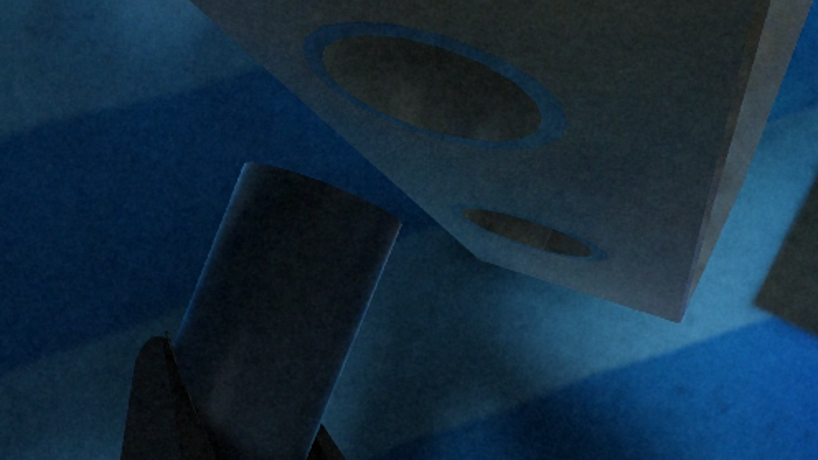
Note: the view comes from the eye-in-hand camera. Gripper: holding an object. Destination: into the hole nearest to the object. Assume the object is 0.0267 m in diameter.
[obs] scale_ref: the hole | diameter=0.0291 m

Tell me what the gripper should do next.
Move the object 8 mm right and 15 mm to the near side. Then slide it straight in.
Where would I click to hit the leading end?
(321, 195)
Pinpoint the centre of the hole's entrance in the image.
(425, 94)
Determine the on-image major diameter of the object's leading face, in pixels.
168 px
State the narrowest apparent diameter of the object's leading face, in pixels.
23 px
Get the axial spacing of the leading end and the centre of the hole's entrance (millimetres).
15 mm
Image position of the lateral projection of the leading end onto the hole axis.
(380, 202)
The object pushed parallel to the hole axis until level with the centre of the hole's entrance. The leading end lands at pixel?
(358, 106)
